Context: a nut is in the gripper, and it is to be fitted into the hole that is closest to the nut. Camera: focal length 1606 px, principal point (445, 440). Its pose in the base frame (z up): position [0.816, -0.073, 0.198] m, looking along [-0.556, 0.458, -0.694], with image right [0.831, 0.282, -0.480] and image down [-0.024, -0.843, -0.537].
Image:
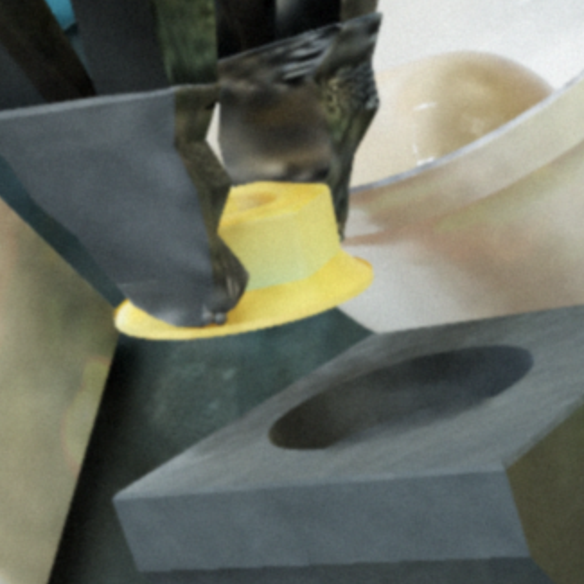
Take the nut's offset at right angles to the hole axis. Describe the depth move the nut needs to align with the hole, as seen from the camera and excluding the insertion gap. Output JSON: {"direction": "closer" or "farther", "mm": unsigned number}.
{"direction": "closer", "mm": 7.6}
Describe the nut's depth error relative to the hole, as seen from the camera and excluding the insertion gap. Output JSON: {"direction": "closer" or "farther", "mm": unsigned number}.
{"direction": "farther", "mm": 7.6}
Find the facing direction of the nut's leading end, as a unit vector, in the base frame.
[-0.08, -0.59, -0.81]
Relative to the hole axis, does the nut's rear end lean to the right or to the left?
Right
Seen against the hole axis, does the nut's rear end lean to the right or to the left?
Right
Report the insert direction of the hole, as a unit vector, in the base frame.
[0.05, -0.57, -0.82]
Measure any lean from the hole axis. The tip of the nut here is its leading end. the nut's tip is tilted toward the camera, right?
no
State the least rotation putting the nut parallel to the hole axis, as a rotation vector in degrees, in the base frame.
[1, -6, 5]
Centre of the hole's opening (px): (400, 395)
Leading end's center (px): (245, 297)
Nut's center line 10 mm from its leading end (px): (230, 223)
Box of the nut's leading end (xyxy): [115, 261, 373, 338]
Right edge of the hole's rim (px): (532, 353)
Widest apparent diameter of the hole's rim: 278 px
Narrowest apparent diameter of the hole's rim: 68 px
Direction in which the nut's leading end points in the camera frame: [0.15, 0.93, 0.34]
